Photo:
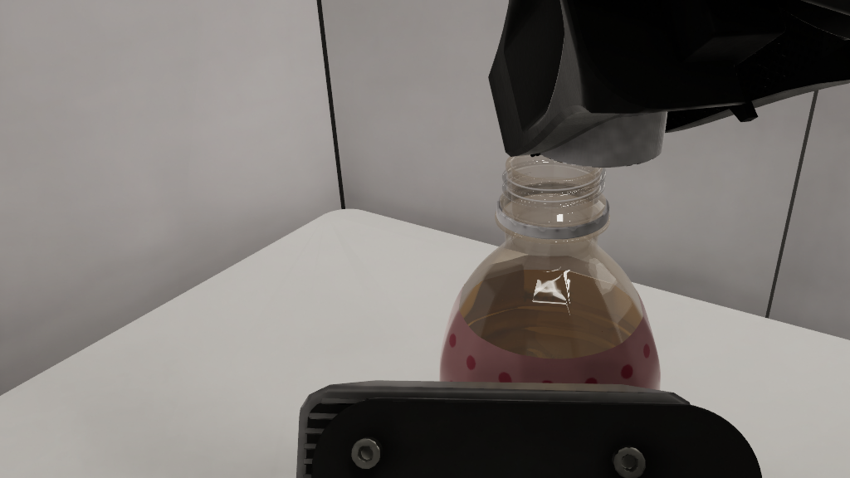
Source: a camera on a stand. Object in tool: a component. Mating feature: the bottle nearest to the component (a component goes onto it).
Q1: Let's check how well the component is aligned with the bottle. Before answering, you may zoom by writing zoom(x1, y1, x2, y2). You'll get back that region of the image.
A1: zoom(440, 30, 740, 330)
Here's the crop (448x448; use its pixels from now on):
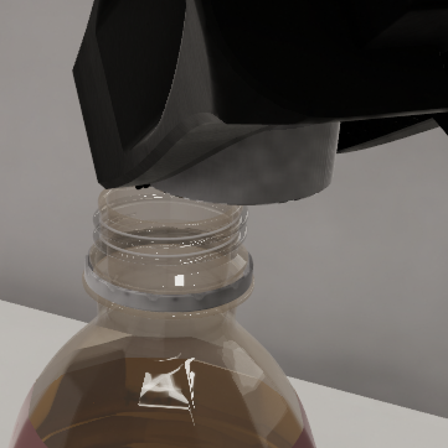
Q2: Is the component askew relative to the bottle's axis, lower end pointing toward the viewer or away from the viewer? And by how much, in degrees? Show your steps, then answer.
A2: If it were straight, the component would be seen about 70° from end-on
It's seen about 71° from end-on
Its back end leans 71 - 70 = 1° away from the viewer, so its lower end points toward the viewer
=> 1° toward
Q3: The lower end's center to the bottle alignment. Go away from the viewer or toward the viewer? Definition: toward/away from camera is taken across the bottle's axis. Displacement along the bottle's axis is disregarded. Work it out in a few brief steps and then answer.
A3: Lower end at (232,171), bottle at (169,196)
Gap along the axis ≈ 9.4 mm
Pushed straight on, it lands at (228,226)
Its miss has a component of 28.5 px toward the viewer
Scale that way ≈ 2.25 px/mm
Offset = 28.5 / 2.25 = 12.7 mm
=> away
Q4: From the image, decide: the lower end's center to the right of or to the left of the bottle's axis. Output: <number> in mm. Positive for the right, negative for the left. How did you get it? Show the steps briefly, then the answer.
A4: Lower end at (232,171), bottle at (169,196)
Gap along the axis ≈ 9.4 mm
Pushed straight on, it lands at (228,226)
Its miss has a component of 60.8 px to the right
Scale that way ≈ 6.09 px/mm
Offset = 60.8 / 6.09 = 10.0 mm
=> 10.0
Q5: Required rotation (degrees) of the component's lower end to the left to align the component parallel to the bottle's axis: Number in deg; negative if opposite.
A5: -1
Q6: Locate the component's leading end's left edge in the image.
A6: (135,168)
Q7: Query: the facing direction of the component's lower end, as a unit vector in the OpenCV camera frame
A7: [0.03, 0.89, 0.45]
